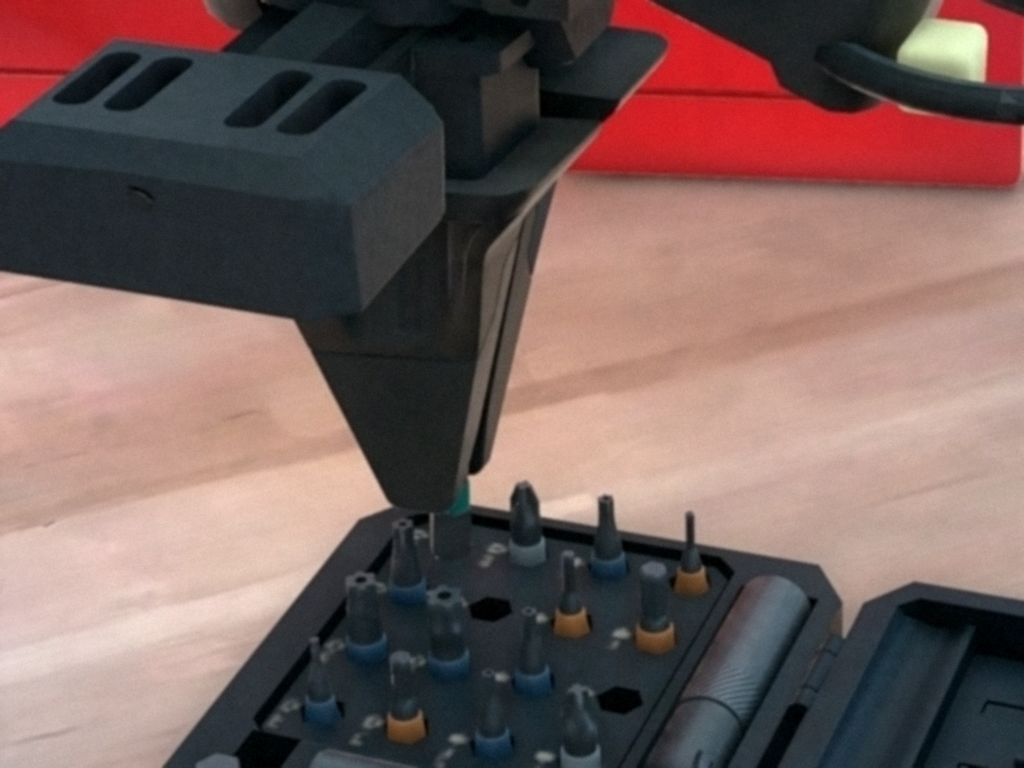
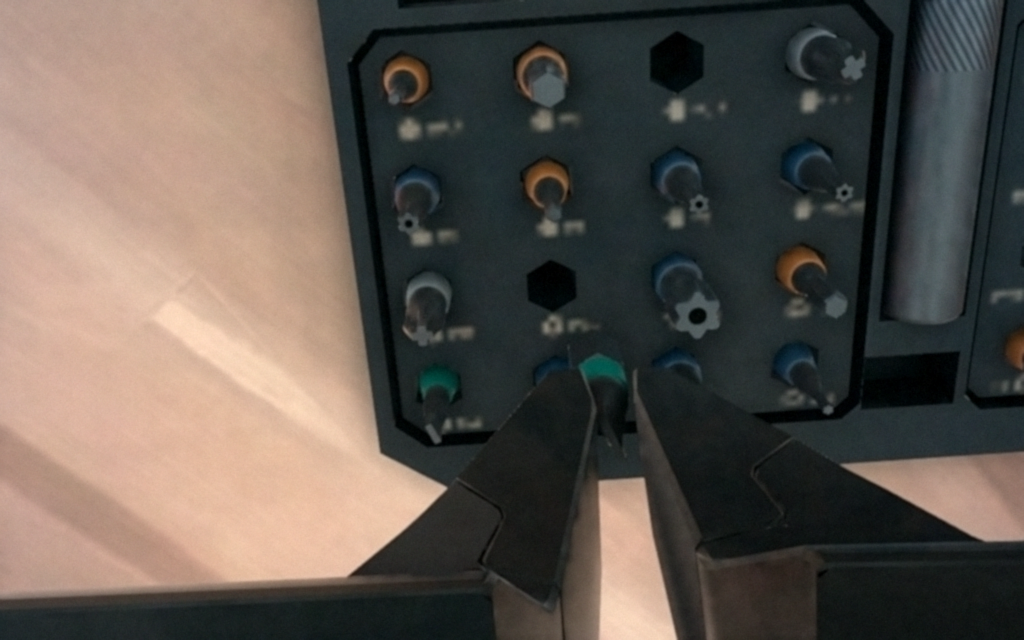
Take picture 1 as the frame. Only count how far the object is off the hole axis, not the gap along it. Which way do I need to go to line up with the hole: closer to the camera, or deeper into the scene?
Deeper into the scene.

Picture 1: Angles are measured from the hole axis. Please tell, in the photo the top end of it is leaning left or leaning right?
right

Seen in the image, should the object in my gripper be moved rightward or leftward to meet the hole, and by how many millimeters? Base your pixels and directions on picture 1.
Rightward, 6.2 mm
